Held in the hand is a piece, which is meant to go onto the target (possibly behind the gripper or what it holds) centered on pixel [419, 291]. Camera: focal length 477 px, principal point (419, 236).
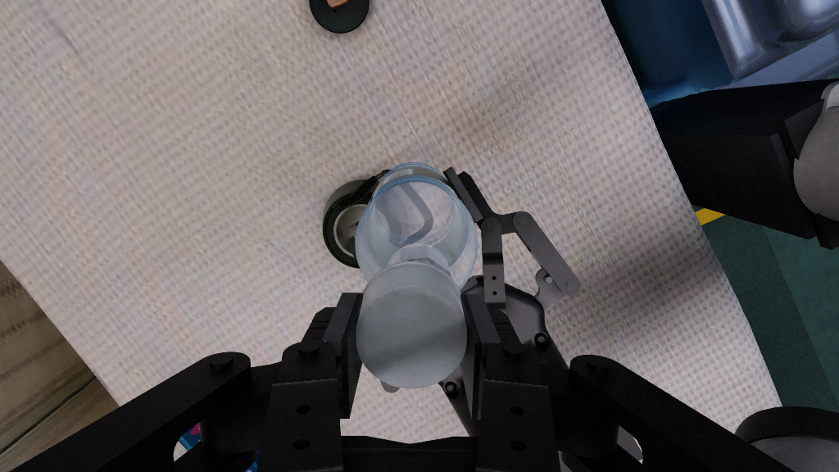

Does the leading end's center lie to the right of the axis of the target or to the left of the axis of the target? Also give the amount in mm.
2.7 mm left
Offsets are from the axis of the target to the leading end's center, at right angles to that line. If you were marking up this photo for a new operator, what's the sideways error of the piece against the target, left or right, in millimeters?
Left, 2.7 mm
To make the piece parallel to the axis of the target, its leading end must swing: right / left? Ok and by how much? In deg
0 degrees
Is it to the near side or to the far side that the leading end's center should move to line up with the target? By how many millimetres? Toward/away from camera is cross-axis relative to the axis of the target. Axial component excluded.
1.7 mm to the far side
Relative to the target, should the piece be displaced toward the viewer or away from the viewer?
Away from the viewer
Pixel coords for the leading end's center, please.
(411, 310)
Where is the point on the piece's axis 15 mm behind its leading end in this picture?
(411, 330)
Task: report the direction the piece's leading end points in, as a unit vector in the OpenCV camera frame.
[-0.01, -0.25, 0.97]
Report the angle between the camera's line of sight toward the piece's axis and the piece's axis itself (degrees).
23
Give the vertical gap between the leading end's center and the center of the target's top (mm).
21.5
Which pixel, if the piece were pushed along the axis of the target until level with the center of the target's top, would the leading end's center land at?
(411, 287)
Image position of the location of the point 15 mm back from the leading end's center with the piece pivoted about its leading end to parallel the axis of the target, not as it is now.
(411, 329)
